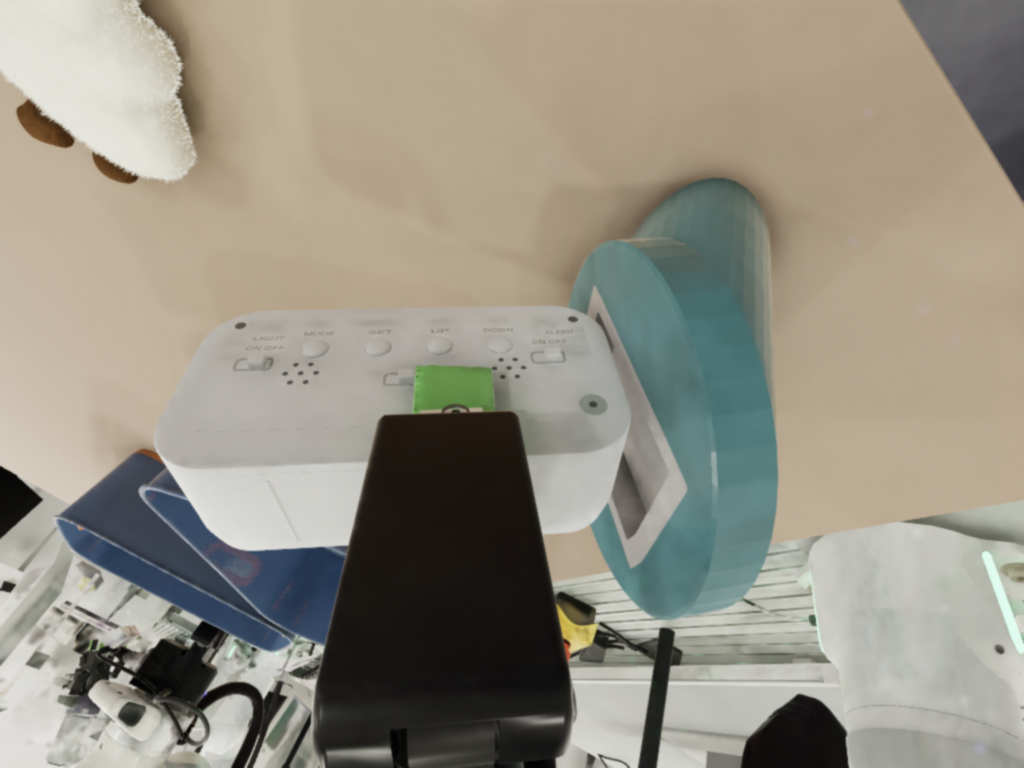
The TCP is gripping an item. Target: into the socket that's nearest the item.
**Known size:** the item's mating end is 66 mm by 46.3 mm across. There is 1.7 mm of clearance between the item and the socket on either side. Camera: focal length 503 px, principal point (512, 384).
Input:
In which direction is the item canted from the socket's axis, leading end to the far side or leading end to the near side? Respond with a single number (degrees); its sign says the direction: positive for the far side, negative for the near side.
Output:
-4

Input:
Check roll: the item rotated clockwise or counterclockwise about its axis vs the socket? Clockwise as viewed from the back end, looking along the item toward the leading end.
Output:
counterclockwise

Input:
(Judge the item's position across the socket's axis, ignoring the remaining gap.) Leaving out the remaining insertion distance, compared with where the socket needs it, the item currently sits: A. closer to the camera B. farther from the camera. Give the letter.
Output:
A

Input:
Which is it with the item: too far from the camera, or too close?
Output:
Too close to the camera, 2.7 mm.

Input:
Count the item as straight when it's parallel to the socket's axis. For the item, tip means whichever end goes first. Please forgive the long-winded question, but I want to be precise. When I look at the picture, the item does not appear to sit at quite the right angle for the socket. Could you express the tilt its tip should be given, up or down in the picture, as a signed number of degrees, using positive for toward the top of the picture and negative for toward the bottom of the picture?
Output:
+5°

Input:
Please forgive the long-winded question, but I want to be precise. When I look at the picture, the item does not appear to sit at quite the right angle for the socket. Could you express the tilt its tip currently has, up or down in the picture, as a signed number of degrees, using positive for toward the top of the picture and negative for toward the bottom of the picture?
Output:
-5°

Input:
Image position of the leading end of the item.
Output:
(608, 412)

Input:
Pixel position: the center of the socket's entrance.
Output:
(613, 425)

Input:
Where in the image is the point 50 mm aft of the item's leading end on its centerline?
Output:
(467, 417)

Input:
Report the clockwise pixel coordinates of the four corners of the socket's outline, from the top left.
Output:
(597, 309), (670, 474), (628, 545), (576, 395)

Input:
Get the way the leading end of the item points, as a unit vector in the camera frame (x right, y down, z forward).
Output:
[1.00, -0.03, 0.09]

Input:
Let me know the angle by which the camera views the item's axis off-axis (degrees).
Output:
74 deg

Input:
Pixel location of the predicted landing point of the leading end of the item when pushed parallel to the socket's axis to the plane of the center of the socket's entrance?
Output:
(613, 411)
